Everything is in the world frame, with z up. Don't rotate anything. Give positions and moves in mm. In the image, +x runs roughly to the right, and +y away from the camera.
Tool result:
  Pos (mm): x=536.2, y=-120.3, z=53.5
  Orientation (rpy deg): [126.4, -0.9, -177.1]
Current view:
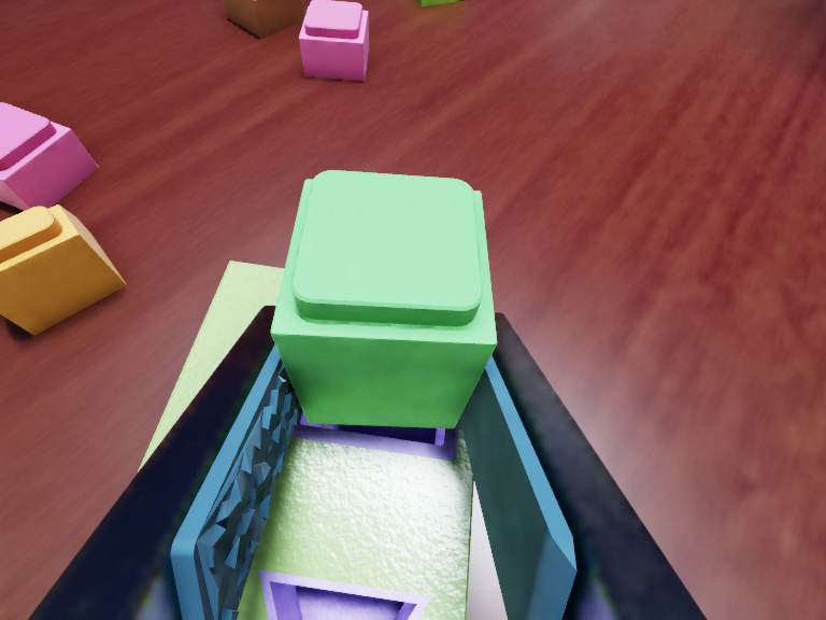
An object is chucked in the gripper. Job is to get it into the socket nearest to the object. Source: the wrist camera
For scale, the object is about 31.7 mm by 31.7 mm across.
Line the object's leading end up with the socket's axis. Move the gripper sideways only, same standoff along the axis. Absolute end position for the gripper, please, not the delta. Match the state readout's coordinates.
x=535.8, y=-120.9, z=53.5
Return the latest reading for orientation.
[126.4, -0.9, -177.1]
